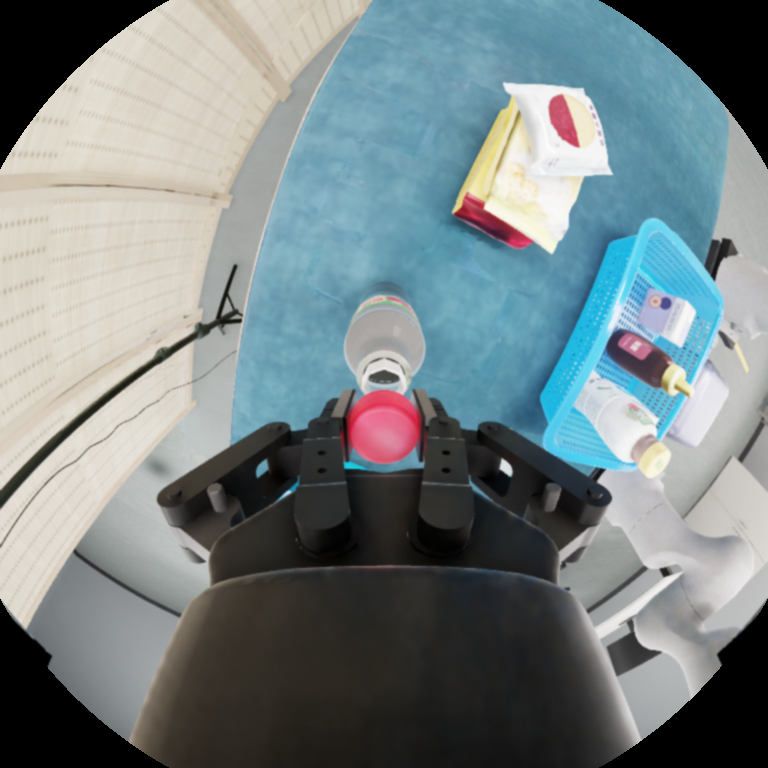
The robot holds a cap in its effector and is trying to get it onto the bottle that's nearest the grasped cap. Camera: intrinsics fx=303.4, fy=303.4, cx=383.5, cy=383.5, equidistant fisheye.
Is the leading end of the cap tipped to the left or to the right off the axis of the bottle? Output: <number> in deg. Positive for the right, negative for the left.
-0.5
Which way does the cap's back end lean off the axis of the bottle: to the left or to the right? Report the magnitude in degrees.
right, 0.5 deg
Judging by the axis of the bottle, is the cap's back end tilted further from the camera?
no
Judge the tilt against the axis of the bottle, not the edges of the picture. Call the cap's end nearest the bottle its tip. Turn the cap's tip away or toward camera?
toward
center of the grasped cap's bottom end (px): (383,420)
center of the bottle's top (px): (383,387)
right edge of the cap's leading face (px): (416,420)
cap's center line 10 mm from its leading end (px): (384,430)
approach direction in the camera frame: [0.01, -0.45, 0.89]
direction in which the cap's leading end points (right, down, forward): [0.00, -0.34, 0.94]
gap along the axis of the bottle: 31.9 mm
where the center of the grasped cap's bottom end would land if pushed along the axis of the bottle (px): (384,388)
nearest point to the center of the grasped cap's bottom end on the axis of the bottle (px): (383,419)
